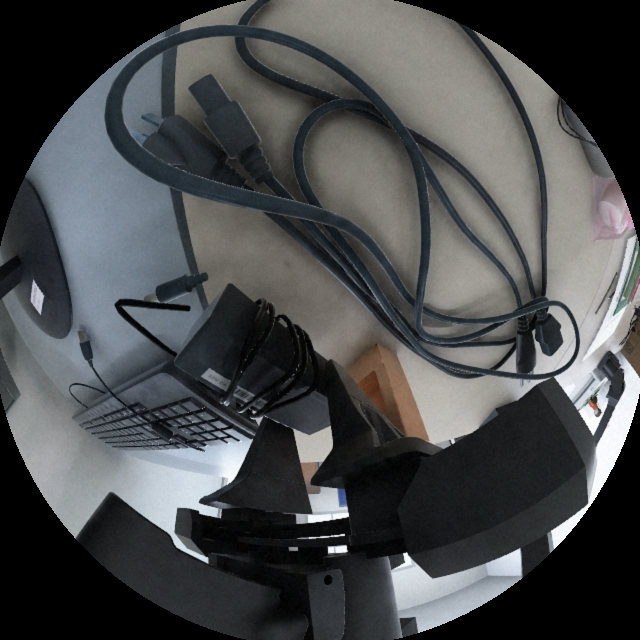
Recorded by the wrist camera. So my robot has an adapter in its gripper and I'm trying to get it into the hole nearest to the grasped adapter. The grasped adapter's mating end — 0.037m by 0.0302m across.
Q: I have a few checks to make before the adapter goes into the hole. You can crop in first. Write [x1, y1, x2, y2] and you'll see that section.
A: [110, 220, 420, 530]
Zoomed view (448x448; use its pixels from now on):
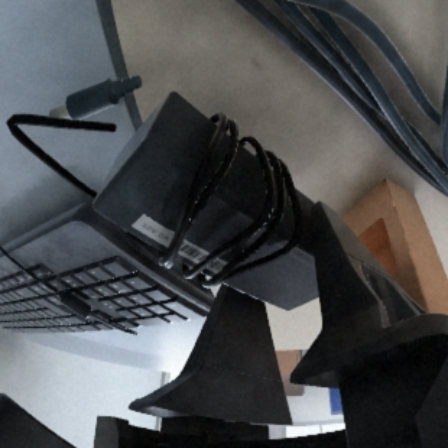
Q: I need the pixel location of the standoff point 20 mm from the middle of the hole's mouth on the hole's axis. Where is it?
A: (328, 253)
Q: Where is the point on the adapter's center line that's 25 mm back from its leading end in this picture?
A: (276, 245)
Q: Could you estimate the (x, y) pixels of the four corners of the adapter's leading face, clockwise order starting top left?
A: (283, 258), (344, 223), (357, 280), (287, 313)
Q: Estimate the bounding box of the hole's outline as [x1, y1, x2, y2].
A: [331, 215, 399, 312]
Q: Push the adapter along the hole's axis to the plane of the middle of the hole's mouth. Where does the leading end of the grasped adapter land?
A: (354, 280)
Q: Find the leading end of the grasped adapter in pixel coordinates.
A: (316, 268)
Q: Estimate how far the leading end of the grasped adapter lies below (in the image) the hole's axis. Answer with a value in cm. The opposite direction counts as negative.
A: 0.82
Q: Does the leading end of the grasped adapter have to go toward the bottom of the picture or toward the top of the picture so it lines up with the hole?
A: up
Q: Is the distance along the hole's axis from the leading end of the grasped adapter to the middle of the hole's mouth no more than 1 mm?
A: no
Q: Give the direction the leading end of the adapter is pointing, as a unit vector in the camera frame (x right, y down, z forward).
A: [0.65, 0.58, 0.49]
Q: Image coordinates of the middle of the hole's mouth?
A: (360, 264)
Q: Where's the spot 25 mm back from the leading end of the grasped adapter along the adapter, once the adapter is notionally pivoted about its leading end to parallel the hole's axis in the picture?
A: (267, 251)
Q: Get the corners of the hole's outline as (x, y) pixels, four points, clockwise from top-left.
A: (331, 257), (382, 215), (399, 273), (338, 312)
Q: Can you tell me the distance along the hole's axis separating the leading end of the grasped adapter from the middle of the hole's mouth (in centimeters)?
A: 2.27 cm
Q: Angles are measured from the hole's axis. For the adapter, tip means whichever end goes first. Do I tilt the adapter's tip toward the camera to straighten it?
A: Yes.
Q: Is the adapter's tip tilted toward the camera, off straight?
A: No.
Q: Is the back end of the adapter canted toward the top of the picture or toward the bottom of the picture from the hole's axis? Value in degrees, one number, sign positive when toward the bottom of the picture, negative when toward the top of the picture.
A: -8.3
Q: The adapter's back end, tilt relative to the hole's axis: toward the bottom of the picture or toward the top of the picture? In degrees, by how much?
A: up, 8.3 degrees
